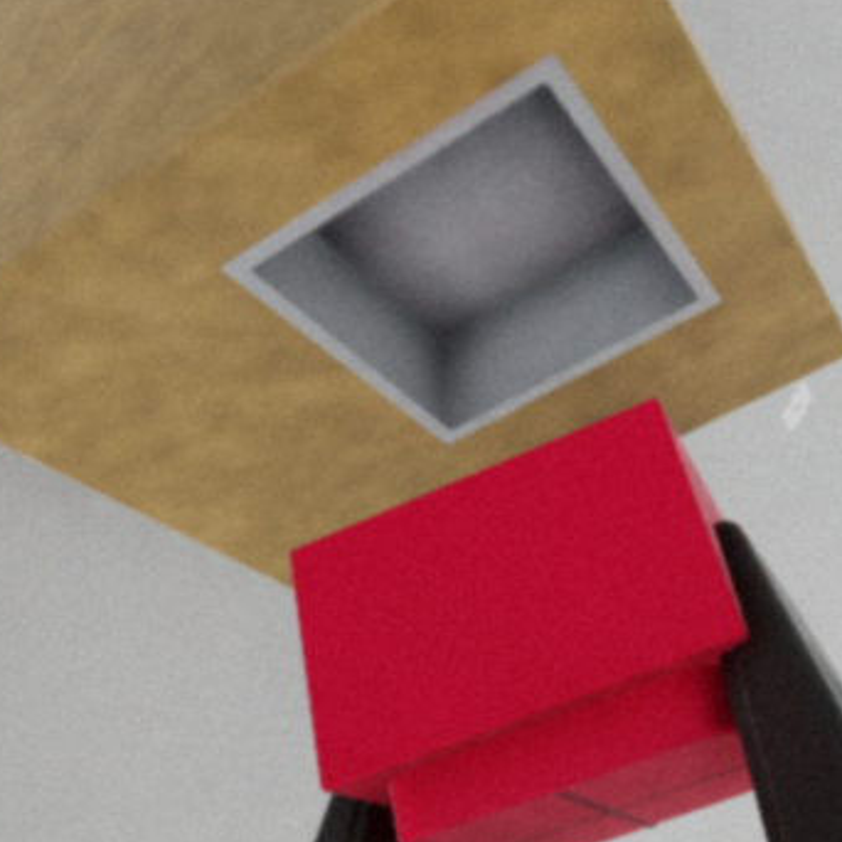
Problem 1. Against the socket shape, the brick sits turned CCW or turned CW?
CW
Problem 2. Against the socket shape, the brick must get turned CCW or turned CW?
CCW
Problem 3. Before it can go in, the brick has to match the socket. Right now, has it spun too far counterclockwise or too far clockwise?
clockwise
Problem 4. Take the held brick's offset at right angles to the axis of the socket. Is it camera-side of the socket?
No.
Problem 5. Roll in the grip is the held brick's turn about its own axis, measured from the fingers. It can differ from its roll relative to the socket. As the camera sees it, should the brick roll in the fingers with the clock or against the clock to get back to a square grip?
against the clock
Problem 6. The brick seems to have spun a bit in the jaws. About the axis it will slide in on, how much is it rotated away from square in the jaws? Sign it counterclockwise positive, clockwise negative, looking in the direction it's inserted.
-10°
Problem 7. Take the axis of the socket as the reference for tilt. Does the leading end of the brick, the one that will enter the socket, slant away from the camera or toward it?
toward
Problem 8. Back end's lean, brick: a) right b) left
a
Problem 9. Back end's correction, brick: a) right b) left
b
